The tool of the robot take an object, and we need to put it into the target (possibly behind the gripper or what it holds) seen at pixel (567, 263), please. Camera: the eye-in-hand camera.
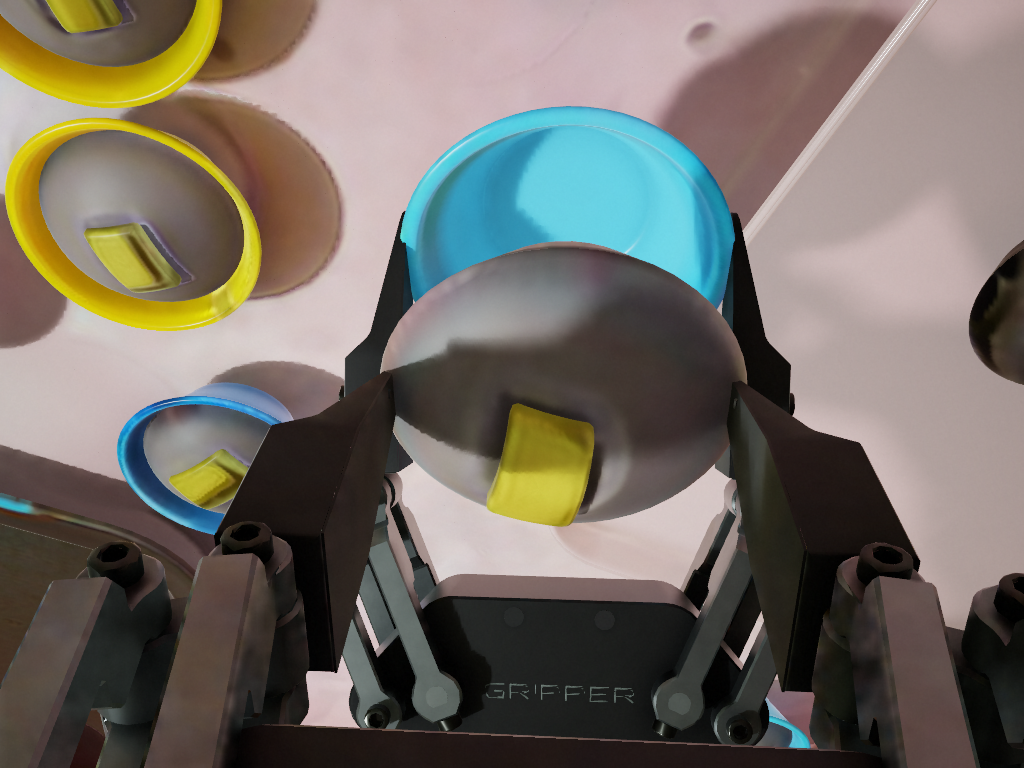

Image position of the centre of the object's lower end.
[565, 330]
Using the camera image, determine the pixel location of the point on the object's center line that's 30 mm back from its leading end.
[562, 449]
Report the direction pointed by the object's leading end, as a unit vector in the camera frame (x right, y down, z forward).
[0.06, -0.69, 0.72]
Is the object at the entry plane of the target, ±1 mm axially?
No
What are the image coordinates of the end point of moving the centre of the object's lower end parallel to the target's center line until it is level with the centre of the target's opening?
[568, 198]
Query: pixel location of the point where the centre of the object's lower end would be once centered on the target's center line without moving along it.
[565, 397]
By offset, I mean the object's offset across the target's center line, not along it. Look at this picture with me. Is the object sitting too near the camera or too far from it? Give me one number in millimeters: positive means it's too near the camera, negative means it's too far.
+17.4 mm
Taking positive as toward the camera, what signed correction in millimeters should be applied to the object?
-17.4 mm
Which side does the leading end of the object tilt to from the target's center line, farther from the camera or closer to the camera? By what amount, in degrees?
0°
